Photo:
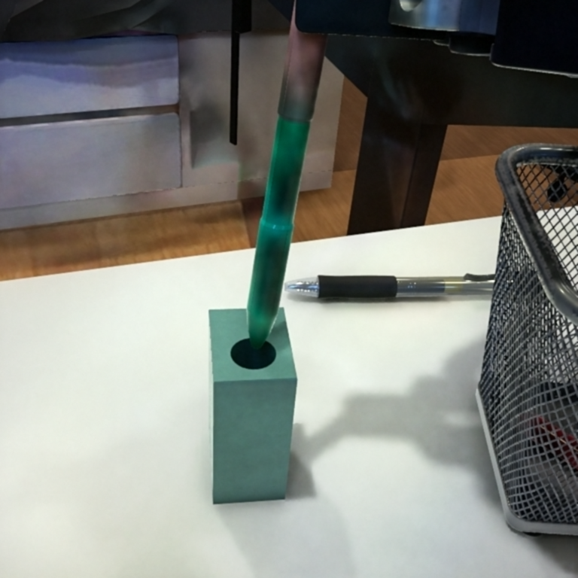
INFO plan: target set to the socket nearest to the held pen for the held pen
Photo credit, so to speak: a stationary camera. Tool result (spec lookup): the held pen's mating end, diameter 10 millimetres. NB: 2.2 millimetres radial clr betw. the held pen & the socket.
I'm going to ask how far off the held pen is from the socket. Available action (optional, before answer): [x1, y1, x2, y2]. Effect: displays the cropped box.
[160, 200, 350, 390]
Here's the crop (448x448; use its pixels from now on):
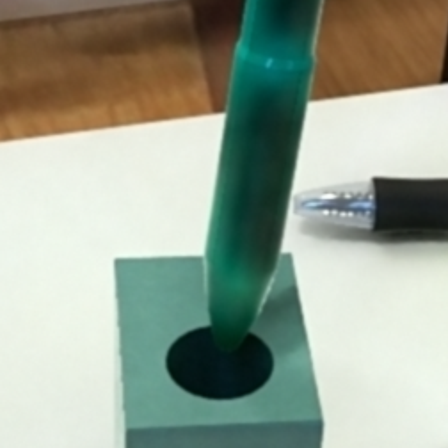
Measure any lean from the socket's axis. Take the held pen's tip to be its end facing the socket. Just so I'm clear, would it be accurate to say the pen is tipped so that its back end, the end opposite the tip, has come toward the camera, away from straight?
No
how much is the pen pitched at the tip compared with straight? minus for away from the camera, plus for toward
+13°
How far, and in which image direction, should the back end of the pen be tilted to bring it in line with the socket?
6° to the left
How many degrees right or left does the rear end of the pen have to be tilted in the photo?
6° left.
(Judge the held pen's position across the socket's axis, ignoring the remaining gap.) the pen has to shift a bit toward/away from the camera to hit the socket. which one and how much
toward, 1.7 mm
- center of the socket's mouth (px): (219, 361)
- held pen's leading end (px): (226, 346)
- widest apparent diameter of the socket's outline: 109 px
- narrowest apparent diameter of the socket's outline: 75 px
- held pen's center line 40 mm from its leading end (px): (272, 69)
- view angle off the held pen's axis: 60°
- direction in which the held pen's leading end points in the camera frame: [-0.16, 0.89, 0.42]
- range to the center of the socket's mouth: 22.5 cm
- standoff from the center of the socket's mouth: 1.2 mm
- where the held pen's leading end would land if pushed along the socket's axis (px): (226, 353)
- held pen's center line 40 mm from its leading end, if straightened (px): (239, 99)
